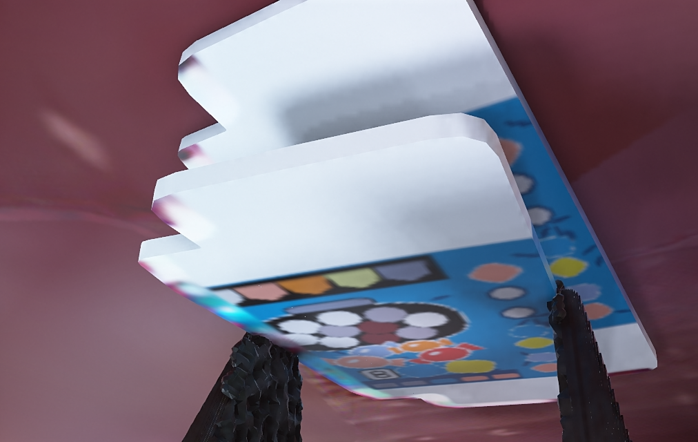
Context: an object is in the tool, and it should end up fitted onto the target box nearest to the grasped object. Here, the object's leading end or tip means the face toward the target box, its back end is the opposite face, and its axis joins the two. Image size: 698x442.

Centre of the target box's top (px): [444, 264]
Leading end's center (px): [413, 323]
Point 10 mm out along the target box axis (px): [444, 306]
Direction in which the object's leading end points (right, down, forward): [0.02, -0.90, 0.44]
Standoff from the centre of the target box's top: 12.7 mm
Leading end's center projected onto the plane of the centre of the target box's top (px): [415, 269]
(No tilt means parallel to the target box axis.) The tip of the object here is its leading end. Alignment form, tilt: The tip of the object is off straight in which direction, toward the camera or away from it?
The tip is off straight by 9° toward the camera.
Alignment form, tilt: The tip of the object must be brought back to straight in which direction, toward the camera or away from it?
The tip must be brought back 9° away from the camera.
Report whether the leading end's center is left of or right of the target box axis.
Left
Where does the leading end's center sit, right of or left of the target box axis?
Left
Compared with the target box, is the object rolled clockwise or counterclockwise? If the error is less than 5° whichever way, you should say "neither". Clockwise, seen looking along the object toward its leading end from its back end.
Clockwise
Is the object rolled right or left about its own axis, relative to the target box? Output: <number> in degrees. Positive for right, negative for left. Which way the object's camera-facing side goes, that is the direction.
9
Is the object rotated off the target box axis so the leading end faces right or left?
Left
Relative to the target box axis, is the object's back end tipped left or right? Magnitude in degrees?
Right, 3°
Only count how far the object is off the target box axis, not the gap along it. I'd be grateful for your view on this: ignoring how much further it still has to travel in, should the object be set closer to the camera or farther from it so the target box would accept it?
closer
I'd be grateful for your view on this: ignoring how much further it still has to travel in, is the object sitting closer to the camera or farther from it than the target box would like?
farther
